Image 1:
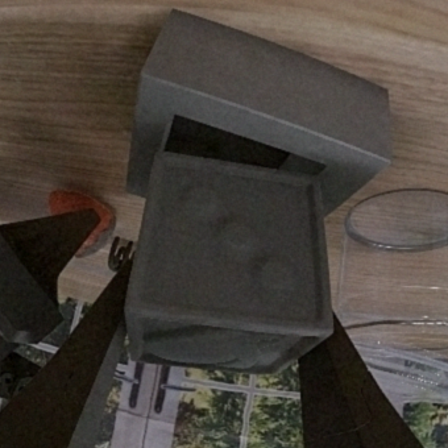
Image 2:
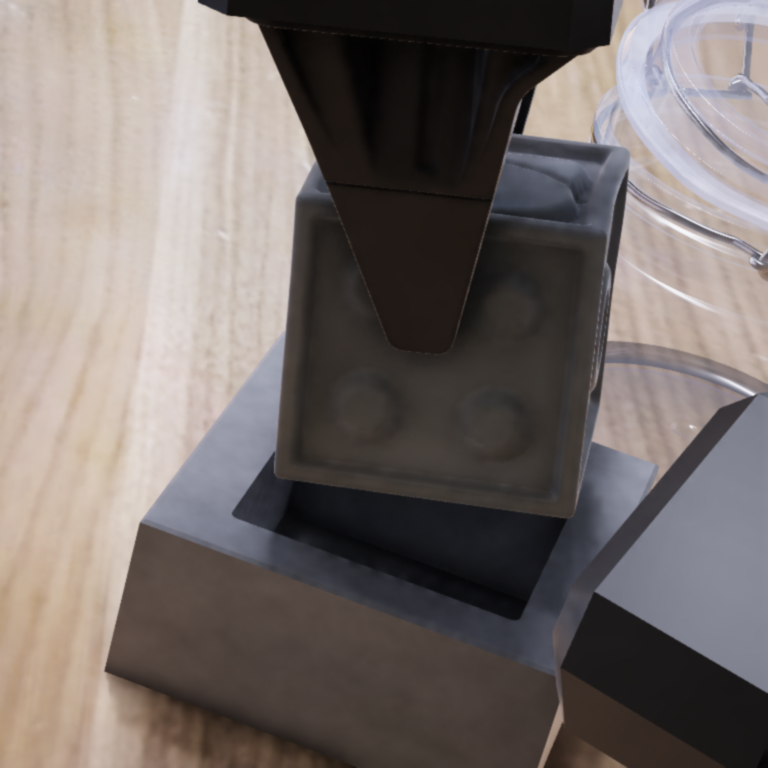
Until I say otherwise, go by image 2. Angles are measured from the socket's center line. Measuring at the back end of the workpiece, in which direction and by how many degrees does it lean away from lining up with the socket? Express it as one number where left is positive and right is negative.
+10°
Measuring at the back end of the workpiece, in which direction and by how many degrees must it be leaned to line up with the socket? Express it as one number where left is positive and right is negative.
-10°
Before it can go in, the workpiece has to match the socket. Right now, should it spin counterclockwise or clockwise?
clockwise
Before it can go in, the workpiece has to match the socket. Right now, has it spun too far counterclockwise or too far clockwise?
counterclockwise
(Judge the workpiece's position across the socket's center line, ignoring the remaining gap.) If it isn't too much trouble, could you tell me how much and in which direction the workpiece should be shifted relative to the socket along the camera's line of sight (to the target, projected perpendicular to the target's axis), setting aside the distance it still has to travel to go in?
1 mm toward the camera
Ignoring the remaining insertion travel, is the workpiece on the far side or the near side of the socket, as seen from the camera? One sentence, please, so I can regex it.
It is on the far side.
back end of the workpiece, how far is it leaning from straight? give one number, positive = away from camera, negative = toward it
+7°
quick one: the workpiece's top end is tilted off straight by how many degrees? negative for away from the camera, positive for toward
-7°
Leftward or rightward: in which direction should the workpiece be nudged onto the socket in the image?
Leftward
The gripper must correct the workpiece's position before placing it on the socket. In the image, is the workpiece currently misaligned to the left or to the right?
To the right
